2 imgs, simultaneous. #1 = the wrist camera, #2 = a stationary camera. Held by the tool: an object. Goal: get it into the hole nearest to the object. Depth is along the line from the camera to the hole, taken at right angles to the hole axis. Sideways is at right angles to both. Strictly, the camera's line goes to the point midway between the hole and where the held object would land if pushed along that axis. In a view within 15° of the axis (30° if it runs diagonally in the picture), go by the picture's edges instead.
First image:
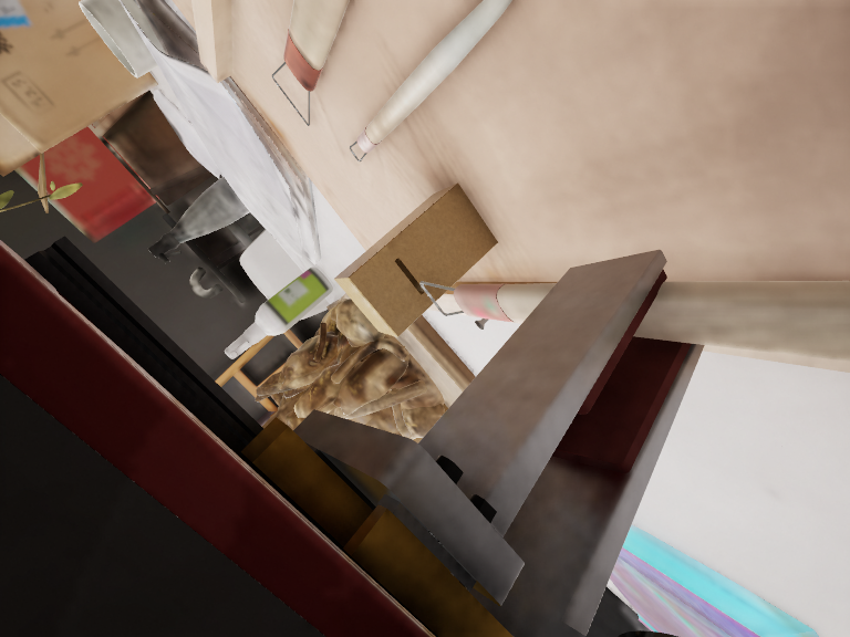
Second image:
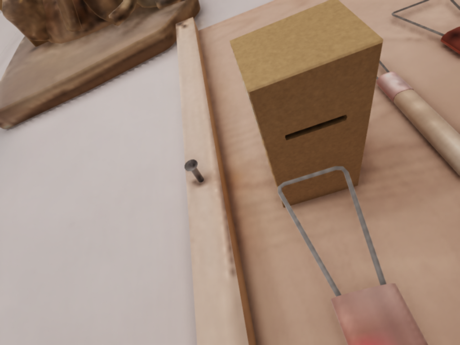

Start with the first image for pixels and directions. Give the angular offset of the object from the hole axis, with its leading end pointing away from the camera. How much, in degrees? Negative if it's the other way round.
-1
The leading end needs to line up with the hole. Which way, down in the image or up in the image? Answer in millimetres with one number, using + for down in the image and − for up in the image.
-11.1
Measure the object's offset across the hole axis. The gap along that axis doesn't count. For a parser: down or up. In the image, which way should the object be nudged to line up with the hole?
up
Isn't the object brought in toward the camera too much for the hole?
No
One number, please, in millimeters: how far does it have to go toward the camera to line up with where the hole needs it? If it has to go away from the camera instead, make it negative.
+2.8 mm
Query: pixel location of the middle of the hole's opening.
(410, 276)
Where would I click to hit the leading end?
(431, 298)
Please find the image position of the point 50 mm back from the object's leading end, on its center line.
(485, 301)
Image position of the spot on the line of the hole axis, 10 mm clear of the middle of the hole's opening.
(417, 276)
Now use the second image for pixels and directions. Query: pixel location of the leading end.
(308, 174)
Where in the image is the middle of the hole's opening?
(315, 127)
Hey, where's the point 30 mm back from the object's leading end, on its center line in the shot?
(351, 270)
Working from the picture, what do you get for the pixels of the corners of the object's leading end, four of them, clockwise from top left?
(277, 183), (341, 163), (341, 165), (277, 185)
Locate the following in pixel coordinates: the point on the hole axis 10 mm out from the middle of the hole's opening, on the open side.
(325, 146)
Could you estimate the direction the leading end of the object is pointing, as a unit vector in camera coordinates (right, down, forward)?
[-0.17, -0.78, 0.60]
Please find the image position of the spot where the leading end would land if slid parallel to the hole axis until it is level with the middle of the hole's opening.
(287, 127)
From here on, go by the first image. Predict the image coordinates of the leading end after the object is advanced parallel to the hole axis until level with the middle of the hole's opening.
(414, 297)
